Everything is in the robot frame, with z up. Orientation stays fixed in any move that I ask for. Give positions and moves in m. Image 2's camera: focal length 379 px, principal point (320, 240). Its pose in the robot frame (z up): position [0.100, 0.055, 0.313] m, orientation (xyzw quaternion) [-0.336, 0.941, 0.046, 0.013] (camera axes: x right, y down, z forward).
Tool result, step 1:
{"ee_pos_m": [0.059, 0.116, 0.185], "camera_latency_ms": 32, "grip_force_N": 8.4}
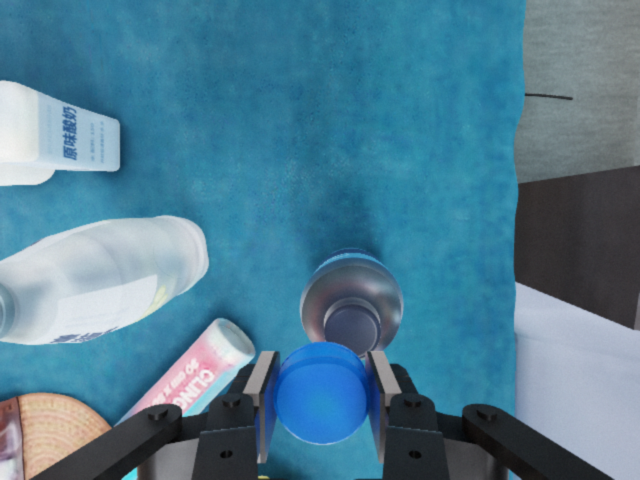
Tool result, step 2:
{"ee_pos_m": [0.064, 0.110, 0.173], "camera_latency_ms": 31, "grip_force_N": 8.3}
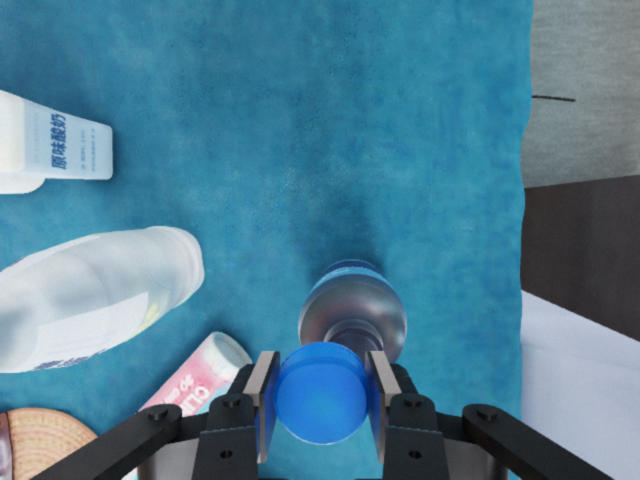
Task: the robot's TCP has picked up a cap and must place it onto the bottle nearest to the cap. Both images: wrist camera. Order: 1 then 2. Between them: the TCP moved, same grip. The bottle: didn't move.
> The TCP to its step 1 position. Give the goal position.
[0.059, 0.116, 0.185]
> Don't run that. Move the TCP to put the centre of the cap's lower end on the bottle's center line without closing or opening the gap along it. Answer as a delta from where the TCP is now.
[-0.011, -0.007, 0.000]
